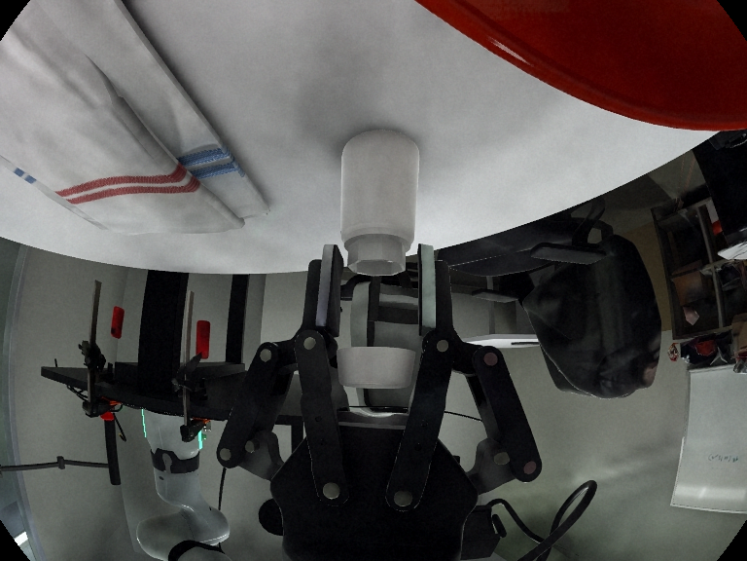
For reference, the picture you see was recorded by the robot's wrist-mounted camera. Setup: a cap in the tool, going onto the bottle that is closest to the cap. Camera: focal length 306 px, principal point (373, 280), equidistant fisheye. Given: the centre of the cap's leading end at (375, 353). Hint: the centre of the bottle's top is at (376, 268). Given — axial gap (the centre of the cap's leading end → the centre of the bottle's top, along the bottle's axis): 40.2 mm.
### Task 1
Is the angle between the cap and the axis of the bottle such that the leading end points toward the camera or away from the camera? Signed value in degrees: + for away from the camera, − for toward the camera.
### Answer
7
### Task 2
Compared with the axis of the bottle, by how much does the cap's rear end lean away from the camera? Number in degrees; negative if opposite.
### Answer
-7
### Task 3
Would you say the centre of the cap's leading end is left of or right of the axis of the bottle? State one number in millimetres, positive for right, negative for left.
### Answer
0.6
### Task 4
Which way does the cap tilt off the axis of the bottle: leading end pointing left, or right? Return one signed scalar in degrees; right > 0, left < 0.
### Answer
0
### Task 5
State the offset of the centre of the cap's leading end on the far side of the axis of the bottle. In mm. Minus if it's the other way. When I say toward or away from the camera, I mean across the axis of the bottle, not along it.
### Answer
-12.7
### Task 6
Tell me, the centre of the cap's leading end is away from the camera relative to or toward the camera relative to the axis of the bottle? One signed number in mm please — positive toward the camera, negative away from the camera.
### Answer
12.7
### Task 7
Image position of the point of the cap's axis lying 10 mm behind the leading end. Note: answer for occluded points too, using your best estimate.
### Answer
(375, 377)
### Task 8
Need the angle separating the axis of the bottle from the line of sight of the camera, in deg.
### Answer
73
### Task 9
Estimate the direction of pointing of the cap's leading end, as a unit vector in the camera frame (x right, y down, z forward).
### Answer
[0.03, -0.93, 0.37]
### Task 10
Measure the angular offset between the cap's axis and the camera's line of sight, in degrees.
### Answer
82
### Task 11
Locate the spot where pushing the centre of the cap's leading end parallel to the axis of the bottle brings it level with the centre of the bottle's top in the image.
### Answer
(378, 259)
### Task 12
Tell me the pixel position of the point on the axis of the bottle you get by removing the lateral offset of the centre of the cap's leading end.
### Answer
(374, 353)
